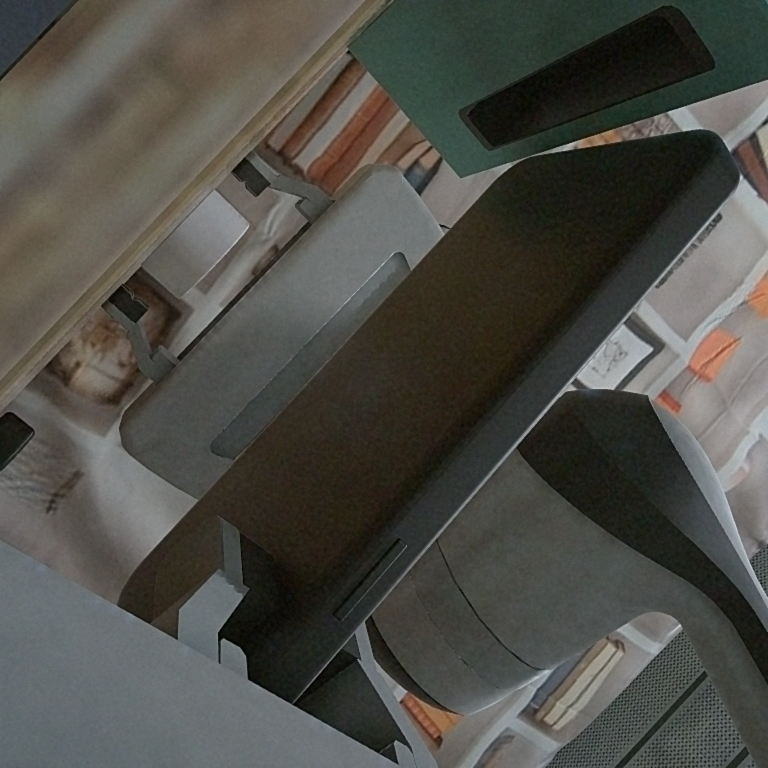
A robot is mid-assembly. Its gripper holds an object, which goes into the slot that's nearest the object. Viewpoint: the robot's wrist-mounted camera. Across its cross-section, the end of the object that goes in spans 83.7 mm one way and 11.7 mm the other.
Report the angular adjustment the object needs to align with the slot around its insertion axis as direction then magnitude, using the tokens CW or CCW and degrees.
CCW 4
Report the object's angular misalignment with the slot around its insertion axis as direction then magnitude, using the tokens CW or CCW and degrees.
CW 4
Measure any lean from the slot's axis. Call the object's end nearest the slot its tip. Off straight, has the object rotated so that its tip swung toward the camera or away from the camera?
Toward the camera
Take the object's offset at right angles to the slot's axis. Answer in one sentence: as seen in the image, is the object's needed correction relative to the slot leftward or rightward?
Its needed correction is leftward.
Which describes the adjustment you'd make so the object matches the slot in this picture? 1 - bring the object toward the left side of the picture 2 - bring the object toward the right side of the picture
1
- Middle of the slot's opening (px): [558, 94]
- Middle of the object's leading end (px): [617, 158]
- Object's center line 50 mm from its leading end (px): [486, 303]
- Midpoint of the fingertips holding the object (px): [264, 580]
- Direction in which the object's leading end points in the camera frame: [0.67, -0.73, 0.13]
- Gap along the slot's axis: 4.6 mm
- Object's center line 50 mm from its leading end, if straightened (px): [492, 305]
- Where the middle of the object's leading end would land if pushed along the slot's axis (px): [628, 145]
